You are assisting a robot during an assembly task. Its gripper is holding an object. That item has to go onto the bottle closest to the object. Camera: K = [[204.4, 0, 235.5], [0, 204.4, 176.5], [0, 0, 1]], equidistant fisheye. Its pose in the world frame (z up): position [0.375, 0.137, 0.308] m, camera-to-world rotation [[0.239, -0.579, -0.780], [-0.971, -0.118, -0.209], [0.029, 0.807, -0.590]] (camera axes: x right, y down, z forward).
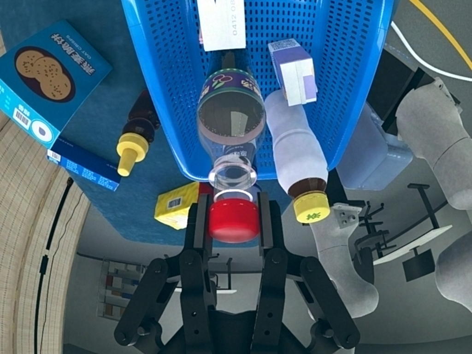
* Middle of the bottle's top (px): [233, 200]
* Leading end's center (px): [233, 210]
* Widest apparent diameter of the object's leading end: 48 px
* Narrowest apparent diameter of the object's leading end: 23 px
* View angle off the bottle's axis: 60°
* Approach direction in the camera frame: [-0.03, -0.81, 0.59]
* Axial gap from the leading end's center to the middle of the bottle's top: 6 mm
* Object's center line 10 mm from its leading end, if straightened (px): [234, 225]
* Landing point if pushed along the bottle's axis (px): [233, 202]
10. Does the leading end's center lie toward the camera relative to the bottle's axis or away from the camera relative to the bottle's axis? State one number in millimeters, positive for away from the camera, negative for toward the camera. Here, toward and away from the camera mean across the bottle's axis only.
3
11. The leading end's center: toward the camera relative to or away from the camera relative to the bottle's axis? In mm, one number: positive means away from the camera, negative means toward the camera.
3
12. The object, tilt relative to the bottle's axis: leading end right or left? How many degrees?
1° right
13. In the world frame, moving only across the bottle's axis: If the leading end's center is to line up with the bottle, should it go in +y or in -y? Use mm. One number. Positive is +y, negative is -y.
1
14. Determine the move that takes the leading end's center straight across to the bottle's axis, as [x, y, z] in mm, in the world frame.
[2.9, 1.0, 0.0]
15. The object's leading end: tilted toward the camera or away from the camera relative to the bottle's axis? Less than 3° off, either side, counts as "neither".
neither
